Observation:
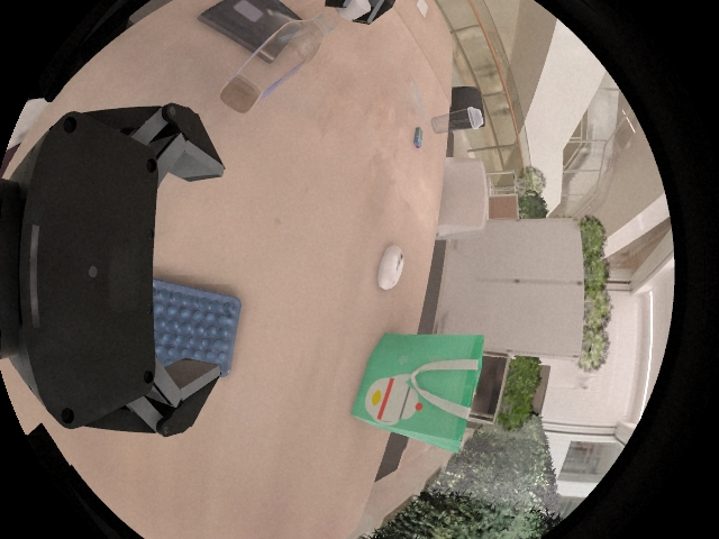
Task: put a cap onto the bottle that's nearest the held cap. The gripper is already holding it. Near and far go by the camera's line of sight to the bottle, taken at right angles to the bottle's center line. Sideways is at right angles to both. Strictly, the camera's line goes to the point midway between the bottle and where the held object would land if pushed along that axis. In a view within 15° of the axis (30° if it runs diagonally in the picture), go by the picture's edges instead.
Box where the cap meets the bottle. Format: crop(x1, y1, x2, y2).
crop(280, 0, 400, 120)
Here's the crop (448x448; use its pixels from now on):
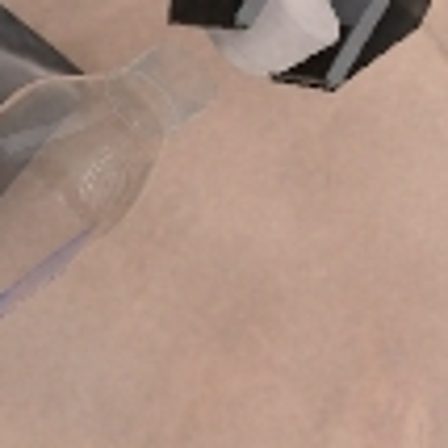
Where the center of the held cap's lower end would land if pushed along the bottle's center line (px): x=175, y=76
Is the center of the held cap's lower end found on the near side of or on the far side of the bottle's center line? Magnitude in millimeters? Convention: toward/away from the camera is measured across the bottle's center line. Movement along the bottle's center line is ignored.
Unclear from this view: probably between 14 mm to the near side and 1 mm to the near side. I'd look again from closer, or from another side.
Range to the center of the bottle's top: 32.4 cm
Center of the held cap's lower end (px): x=235, y=38
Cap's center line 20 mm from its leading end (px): x=292, y=5
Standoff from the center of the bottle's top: 23 mm
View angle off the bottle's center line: 63°
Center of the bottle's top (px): x=182, y=77
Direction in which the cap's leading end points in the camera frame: [-0.78, -0.03, 0.62]
